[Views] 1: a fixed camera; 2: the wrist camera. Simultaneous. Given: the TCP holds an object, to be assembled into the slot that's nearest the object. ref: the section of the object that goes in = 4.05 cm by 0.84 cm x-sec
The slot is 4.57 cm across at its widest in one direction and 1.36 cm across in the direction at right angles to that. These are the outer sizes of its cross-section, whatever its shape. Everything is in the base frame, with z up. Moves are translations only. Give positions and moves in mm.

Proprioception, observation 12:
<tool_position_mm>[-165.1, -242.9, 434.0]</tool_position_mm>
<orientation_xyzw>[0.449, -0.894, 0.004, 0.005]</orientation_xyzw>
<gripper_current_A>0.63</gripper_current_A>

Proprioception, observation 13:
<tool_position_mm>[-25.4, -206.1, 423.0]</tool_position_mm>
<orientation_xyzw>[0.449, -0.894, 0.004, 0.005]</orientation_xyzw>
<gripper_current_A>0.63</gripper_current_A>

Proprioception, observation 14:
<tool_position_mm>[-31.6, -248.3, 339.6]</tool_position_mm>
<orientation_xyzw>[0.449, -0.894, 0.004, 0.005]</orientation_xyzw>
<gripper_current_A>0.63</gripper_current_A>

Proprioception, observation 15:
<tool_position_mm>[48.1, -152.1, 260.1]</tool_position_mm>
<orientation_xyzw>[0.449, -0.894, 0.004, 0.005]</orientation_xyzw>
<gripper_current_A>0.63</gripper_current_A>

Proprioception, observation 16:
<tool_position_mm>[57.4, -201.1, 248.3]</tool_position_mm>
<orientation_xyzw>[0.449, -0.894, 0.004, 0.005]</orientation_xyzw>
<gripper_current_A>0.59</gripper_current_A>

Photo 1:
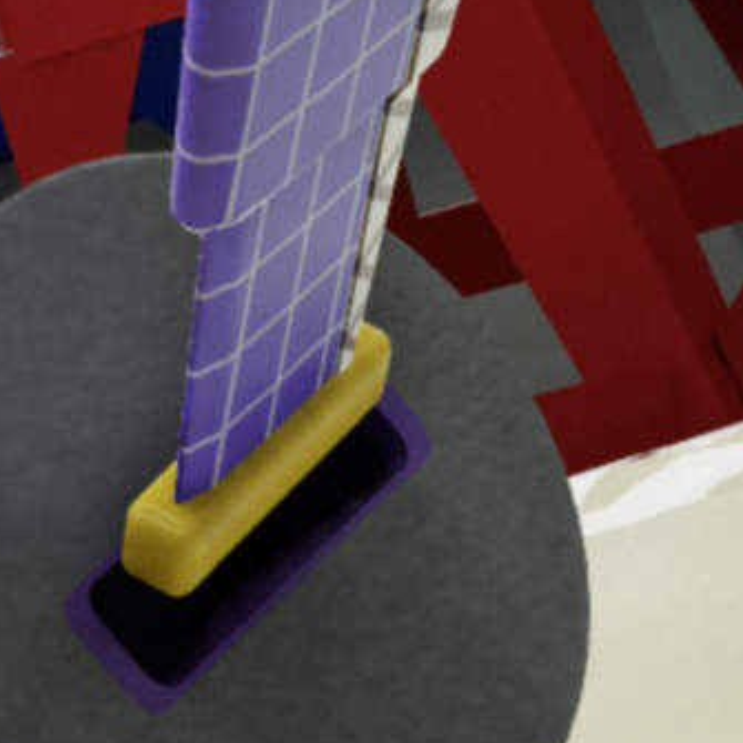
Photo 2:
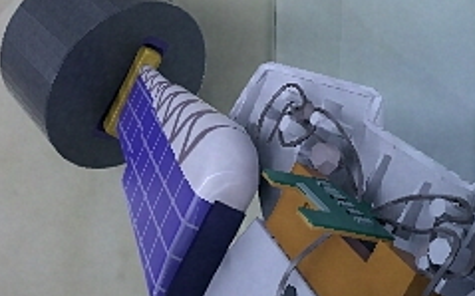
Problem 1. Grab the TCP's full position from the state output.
[57.4, -201.1, 248.3]
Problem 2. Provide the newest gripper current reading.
0.59 A
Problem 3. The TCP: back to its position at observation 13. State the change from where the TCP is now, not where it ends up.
[-82.8, -5.0, 174.7]
